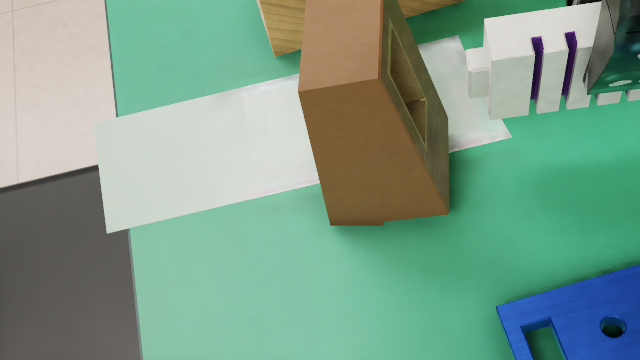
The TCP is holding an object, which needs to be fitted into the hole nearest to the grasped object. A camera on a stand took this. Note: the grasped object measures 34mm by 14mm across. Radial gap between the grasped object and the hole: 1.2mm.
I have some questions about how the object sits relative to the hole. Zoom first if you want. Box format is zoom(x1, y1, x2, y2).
zoom(320, 0, 590, 270)
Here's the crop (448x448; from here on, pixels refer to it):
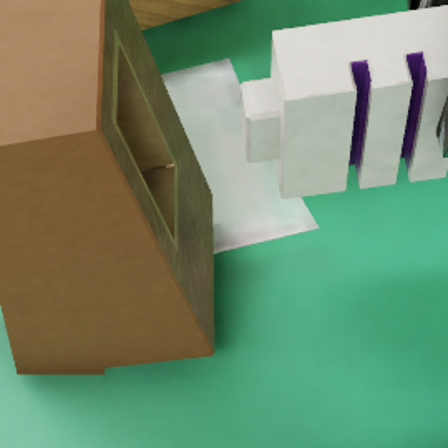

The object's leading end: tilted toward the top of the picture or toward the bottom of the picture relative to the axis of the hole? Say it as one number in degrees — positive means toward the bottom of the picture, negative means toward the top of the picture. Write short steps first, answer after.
Leading end at (243,123)
30 mm back along its center line: (416,99)
If it were straight, that would be at (418,95)
The difference has a component of 3.5 px toward the bottom of the picture
At about 5.83 px/mm, that's 3.5 / 5.83 = 0.6 mm
Its back end leans asin(0.6 / 30) = 1° that way, so its leading end points toward the top of the picture
Answer: -1

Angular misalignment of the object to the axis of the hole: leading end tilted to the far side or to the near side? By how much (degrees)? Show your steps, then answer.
If it were straight, the object would be seen about 81° from end-on
It's seen about 94° from end-on
Its back end leans 94 - 81 = 13° to the far side, so its leading end points to the near side
Answer: Near side, 13 degrees

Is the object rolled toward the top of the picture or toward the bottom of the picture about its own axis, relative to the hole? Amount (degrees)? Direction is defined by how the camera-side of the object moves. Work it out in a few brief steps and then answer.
Across its leading end, its midline runs from (240,104) to (246,143)
Matched to the hole, that would run from (240,106) to (246,141)
So it's rolled about 5° toward the bottom of the picture
Answer: Down, 5 degrees

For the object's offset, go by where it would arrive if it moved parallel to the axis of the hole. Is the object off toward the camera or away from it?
away

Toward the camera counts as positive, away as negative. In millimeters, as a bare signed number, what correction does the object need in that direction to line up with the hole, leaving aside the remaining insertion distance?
11.3
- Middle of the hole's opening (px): (147,145)
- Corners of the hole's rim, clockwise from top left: (118,42), (174,164), (174,240), (116,123)
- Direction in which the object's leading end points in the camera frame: [-0.99, 0.13, 0.10]
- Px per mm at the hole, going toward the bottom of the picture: 5.8

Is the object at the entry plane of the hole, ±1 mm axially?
No
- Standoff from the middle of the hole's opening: 15.1 mm
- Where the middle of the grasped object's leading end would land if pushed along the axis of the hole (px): (160,137)
